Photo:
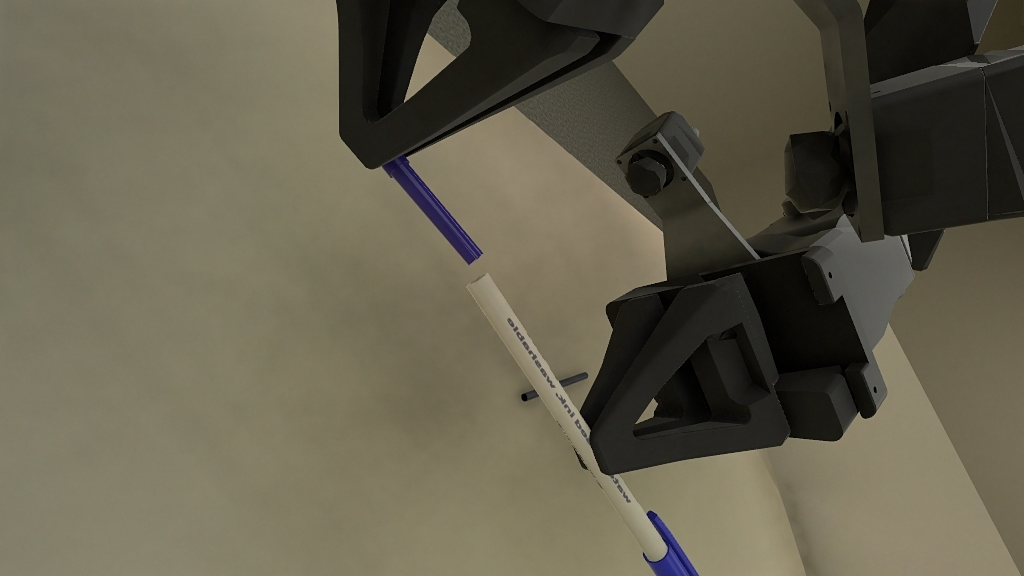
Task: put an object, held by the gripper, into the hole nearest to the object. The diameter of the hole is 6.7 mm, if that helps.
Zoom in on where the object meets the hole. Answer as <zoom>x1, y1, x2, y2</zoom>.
<zoom>400, 140, 570, 310</zoom>
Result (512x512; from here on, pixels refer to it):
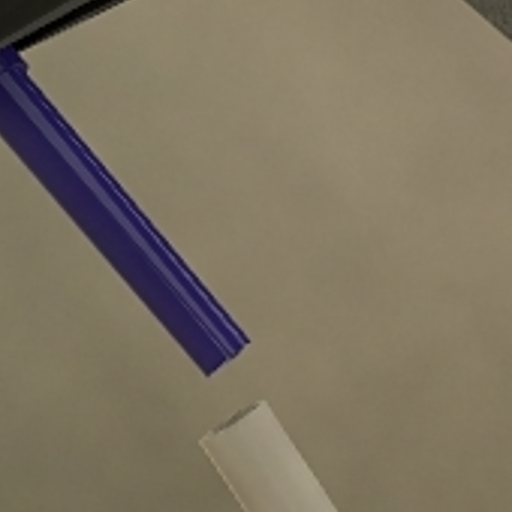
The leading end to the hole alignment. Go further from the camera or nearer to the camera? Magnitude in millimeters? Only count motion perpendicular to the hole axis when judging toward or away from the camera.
Can't tell exactly from this view: somewhere between 4 mm nearer and 10 mm further. A closer look or another angle would help.
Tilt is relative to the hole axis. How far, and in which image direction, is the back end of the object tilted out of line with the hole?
7° to the left
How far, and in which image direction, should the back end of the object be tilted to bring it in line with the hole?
7° to the right
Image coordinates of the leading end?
(229, 360)
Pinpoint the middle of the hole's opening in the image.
(231, 420)
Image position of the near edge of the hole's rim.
(233, 423)
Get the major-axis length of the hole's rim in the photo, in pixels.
63 px
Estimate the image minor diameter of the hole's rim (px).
6 px
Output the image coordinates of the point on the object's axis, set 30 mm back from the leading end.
(40, 137)
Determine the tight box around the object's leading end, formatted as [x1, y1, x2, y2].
[207, 341, 251, 378]
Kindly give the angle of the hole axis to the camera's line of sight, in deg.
84°
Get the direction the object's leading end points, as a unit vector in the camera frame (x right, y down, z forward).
[0.65, 0.76, 0.05]
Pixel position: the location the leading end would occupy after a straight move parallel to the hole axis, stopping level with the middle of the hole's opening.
(259, 405)
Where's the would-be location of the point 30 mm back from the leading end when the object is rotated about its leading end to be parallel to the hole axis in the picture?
(65, 110)
